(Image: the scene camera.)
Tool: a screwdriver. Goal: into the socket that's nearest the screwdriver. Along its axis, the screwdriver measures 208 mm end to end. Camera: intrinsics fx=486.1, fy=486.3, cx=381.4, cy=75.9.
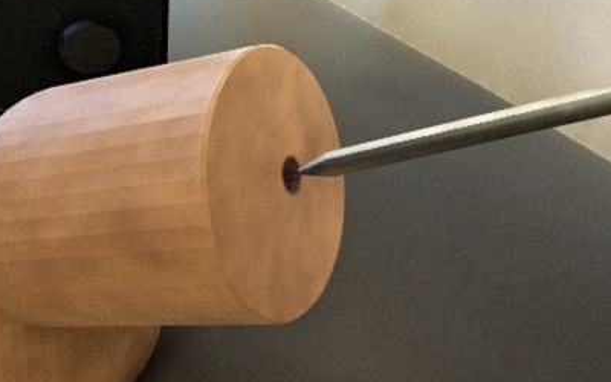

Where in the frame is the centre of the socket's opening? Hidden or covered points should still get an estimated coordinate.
[291, 174]
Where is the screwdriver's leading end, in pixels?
[299, 171]
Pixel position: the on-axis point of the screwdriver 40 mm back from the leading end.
[544, 115]
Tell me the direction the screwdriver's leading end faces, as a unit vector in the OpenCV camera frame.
[-0.91, 0.26, 0.31]
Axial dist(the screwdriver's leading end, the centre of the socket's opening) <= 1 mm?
yes
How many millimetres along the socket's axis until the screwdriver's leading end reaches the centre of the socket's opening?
0.5 mm
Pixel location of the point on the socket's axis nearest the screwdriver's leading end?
[294, 174]
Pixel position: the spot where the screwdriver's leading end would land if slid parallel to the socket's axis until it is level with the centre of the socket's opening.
[296, 172]
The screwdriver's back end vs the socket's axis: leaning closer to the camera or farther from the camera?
closer
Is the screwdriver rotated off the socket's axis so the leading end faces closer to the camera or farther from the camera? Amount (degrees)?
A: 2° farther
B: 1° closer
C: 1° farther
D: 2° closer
A
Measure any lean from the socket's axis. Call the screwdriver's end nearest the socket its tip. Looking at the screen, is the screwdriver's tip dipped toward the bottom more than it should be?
Yes
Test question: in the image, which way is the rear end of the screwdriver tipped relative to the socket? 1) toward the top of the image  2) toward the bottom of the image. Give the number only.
1
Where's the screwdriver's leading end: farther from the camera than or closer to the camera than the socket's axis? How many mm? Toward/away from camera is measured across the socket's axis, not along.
farther, 1.7 mm
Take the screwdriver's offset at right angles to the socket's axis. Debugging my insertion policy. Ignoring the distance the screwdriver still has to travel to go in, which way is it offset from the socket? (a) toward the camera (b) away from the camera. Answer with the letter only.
b
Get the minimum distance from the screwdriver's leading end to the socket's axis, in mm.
1.7 mm
